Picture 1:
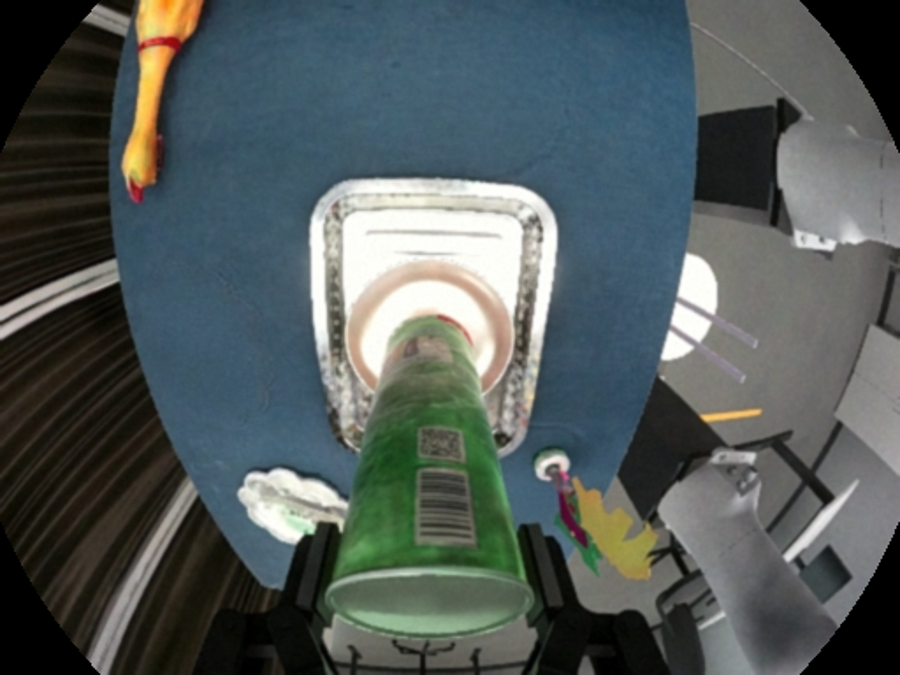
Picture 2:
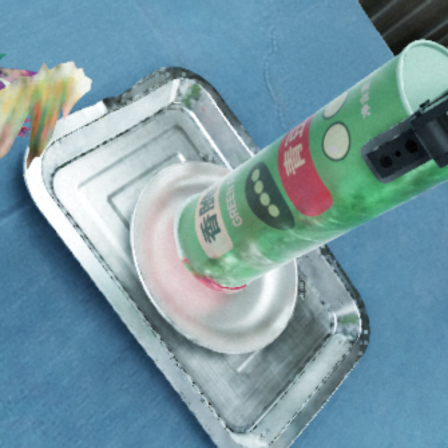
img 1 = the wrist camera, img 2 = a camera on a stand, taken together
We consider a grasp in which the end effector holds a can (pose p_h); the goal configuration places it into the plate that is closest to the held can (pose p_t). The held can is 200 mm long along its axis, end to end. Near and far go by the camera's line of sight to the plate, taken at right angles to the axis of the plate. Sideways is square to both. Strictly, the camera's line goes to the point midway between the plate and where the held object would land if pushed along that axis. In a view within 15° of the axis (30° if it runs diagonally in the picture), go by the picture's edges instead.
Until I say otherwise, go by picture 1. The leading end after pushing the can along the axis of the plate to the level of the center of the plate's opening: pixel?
(429, 352)
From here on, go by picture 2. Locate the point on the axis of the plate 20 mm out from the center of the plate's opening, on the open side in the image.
(237, 243)
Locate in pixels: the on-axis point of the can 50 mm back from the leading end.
(261, 215)
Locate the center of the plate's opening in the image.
(220, 253)
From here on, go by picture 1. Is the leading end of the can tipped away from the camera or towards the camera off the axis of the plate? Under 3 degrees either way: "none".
none
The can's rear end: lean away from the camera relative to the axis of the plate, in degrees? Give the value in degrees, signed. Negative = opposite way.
0
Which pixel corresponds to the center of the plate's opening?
(429, 344)
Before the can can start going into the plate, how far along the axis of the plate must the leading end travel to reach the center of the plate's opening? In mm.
3.4 mm
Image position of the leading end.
(429, 354)
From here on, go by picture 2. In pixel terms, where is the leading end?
(216, 243)
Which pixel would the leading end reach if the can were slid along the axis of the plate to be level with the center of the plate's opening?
(213, 244)
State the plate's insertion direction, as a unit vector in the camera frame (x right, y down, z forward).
[-0.58, 0.33, 0.74]
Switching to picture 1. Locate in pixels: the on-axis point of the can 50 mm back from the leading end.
(429, 387)
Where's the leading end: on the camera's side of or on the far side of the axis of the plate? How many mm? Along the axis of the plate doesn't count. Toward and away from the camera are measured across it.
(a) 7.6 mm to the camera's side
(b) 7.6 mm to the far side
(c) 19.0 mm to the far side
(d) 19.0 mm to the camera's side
b
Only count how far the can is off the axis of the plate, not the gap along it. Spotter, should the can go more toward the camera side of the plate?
Yes
